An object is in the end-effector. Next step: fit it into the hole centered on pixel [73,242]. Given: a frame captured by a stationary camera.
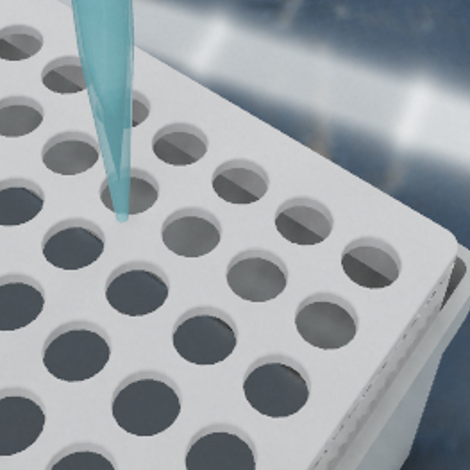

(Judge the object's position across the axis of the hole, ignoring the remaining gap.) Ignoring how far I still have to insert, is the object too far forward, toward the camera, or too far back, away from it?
It's too far back.

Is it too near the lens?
No

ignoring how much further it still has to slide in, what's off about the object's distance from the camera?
it's too far

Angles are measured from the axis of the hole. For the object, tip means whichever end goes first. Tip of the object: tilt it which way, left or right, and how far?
3° to the left

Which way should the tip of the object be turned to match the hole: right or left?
Left

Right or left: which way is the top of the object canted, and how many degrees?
Left, 3 degrees

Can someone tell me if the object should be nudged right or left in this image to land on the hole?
It should be nudged left.

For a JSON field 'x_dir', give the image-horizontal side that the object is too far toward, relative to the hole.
right

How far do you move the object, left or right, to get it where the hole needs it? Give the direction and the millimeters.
6.1 mm left
